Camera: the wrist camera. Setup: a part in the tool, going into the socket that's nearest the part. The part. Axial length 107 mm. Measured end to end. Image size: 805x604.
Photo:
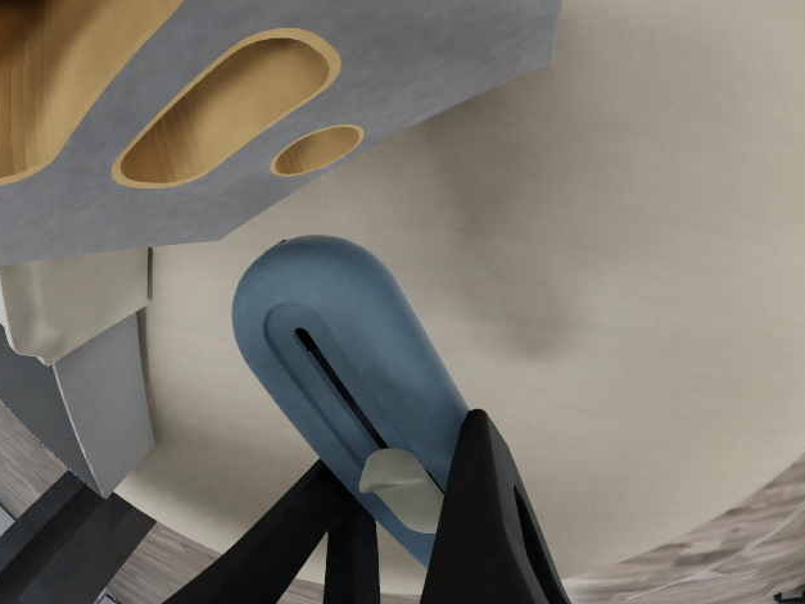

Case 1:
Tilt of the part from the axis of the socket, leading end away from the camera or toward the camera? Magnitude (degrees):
Toward, 12°
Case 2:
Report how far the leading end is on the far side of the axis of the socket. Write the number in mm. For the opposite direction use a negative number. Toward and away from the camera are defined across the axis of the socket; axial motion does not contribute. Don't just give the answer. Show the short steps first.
Leading end at x=270, y=248, socket at x=218, y=120
Gap along the axis ≈ 19.3 mm
Pushed straight in, it lands at x=233, y=147
Its miss has a component of 29.7 px away from the camera
Scale that way ≈ 2.88 px/mm
Offset = 29.7 / 2.88 = 10.3 mm
Answer: 10.3
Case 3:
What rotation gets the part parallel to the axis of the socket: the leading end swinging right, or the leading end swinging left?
Right
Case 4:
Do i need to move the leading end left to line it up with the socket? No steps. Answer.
Yes
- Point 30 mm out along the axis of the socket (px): x=289, y=308
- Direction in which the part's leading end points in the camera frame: [-0.47, -0.83, -0.28]
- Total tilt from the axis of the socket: 15°
